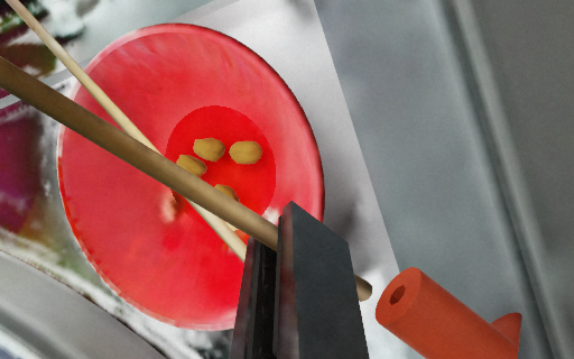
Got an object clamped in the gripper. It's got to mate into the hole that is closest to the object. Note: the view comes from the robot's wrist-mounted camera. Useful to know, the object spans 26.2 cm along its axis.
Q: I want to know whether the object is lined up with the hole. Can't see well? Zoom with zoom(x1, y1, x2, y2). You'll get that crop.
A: zoom(310, 239, 430, 359)
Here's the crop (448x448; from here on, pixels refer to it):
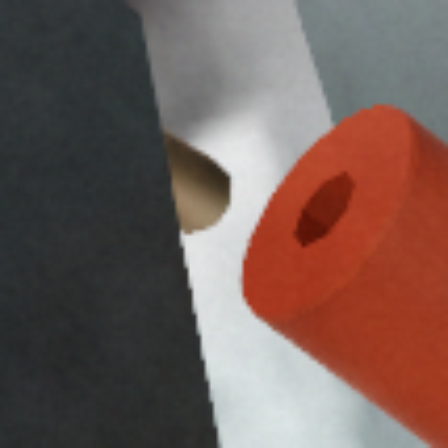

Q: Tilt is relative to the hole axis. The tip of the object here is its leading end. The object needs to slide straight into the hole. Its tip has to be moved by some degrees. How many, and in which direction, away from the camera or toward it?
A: 17 degrees, toward the camera.

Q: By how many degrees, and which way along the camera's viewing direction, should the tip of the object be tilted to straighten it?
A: 17° toward the camera
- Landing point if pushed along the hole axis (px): (302, 271)
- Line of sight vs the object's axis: 50 degrees
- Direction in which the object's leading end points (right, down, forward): [0.74, 0.50, 0.46]
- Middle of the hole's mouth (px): (324, 208)

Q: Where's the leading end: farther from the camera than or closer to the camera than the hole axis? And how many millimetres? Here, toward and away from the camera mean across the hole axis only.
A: Closer, 3.9 mm

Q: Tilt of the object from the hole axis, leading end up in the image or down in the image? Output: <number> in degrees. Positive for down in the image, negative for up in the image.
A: -4
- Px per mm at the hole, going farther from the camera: 5.0

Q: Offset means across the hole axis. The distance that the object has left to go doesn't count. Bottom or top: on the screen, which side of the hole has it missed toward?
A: bottom

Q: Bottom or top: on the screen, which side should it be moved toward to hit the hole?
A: top
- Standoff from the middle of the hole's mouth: 10.2 mm
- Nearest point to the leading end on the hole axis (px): (235, 141)
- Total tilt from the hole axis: 18 degrees
